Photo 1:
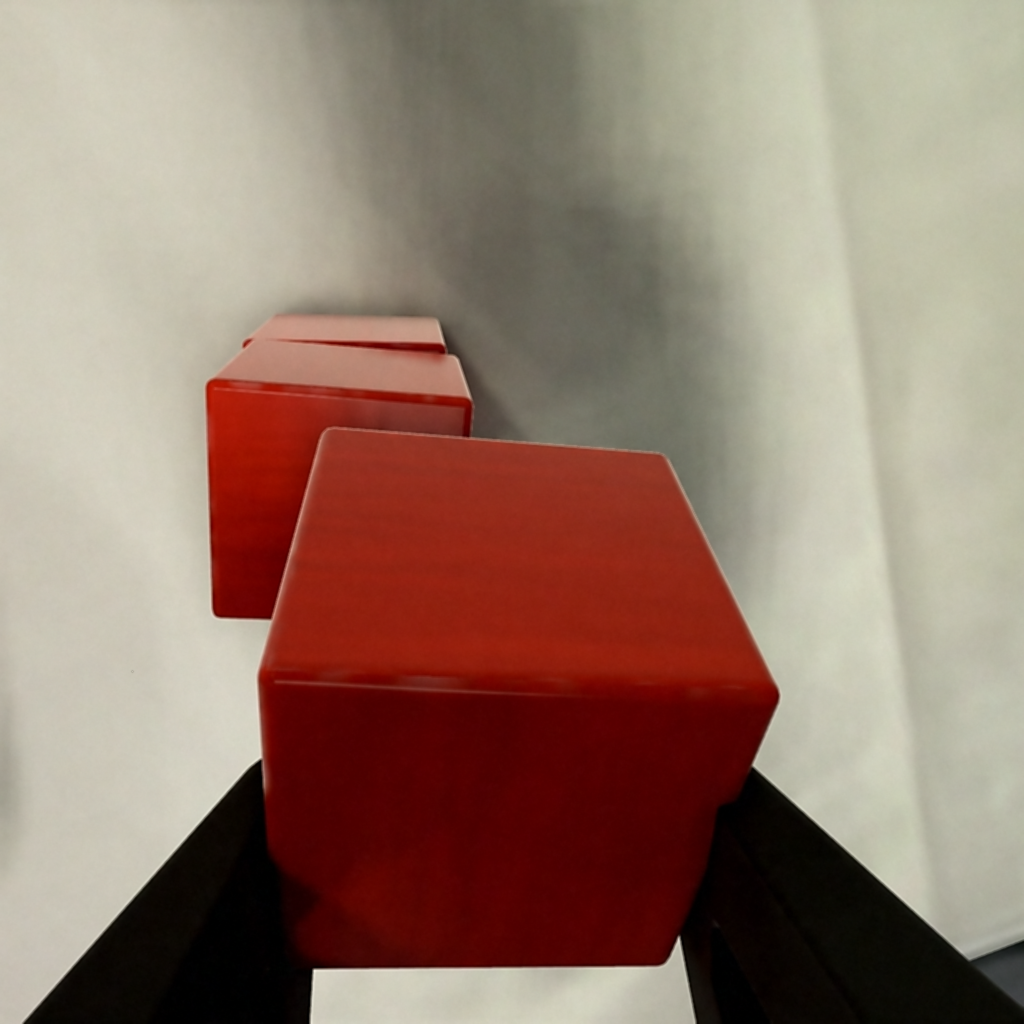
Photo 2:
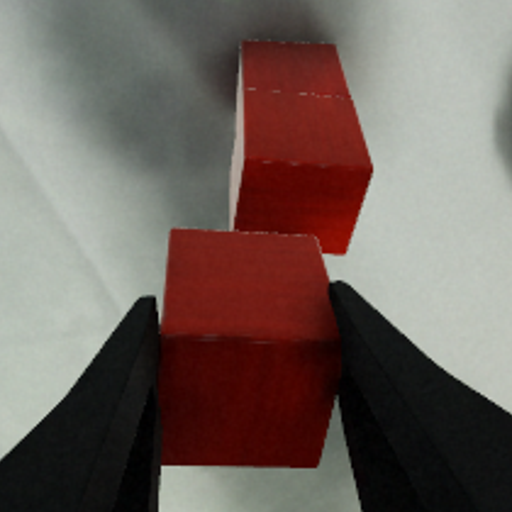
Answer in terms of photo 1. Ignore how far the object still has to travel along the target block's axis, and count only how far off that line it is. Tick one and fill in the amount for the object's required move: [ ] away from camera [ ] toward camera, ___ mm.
Away from camera, 2 mm
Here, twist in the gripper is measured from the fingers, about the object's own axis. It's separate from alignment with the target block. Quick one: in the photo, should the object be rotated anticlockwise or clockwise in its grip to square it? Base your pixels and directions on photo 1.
It should be rotated anticlockwise in its grip.
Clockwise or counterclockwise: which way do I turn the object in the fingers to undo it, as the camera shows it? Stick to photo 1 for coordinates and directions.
counterclockwise
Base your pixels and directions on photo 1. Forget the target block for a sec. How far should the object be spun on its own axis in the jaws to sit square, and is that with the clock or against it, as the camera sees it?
9.4 degrees against the clock
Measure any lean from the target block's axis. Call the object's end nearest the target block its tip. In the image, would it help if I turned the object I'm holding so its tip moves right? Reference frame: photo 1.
No
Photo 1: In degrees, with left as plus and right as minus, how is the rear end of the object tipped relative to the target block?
+2.1°
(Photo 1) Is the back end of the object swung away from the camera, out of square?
Yes
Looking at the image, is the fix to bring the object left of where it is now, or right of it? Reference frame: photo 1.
The fix is to bring it left.
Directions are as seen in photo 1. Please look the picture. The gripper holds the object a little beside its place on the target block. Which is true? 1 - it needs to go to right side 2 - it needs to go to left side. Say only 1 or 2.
2
